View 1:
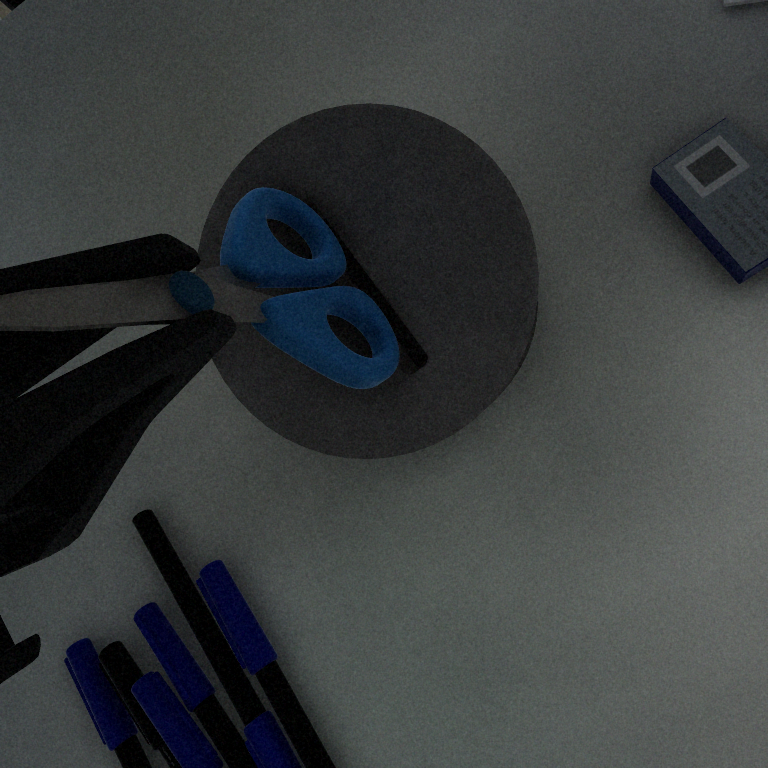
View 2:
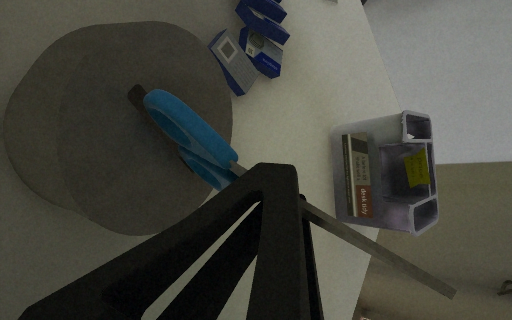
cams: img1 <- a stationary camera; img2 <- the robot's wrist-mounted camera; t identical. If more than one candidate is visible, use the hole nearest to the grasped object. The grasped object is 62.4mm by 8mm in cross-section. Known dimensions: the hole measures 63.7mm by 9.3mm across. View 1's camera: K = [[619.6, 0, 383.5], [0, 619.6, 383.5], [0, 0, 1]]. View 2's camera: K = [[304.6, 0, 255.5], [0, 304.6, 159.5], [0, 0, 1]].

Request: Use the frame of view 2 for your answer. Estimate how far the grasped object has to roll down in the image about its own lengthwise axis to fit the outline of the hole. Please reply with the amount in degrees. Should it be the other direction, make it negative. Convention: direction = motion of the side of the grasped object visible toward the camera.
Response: +4
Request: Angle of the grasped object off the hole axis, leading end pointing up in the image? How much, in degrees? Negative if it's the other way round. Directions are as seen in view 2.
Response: +10
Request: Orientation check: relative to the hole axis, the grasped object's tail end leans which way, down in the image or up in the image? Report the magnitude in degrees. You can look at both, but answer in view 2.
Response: 10° down
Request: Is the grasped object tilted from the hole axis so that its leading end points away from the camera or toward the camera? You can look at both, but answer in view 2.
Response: Away
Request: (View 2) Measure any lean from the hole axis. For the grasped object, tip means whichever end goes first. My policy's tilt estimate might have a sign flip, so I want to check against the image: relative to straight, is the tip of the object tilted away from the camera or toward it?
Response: The tip is tilted away from the camera.
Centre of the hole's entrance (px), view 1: [357, 286]
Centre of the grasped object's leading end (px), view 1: [354, 284]
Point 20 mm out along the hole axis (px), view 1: [341, 283]
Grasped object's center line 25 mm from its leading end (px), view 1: [311, 288]
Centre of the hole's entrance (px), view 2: [169, 134]
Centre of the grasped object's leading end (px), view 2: [173, 135]
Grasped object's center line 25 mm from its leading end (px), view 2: [199, 149]
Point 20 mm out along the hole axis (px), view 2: [197, 140]
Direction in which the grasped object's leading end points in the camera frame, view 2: [-0.67, -0.33, 0.67]
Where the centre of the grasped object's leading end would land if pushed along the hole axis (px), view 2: [169, 134]
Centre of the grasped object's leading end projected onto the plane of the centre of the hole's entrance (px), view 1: [356, 285]
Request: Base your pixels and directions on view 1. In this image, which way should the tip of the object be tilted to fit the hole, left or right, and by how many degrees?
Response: Left, 14 degrees
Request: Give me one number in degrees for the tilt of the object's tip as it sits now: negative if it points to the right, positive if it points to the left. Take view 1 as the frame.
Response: -14°
